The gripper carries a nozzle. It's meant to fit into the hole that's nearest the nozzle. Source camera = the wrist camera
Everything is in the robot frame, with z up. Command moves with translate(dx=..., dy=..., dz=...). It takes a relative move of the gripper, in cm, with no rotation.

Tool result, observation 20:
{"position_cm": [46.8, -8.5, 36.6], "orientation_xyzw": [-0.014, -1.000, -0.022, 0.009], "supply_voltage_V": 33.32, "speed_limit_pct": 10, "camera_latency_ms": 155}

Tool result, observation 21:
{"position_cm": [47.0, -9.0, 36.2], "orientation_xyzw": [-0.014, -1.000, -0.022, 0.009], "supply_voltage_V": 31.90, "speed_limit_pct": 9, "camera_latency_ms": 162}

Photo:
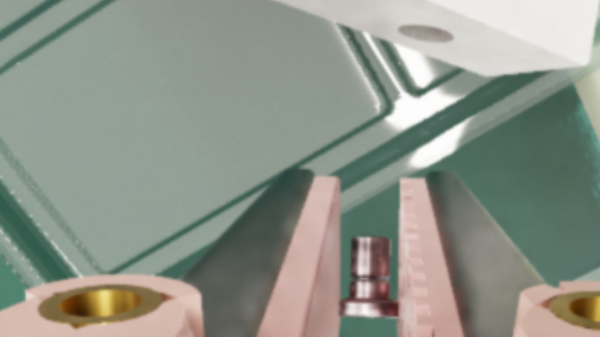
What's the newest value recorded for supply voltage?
31.90 V

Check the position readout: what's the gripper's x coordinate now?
47.0

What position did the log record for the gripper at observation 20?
[46.8, -8.5, 36.6]
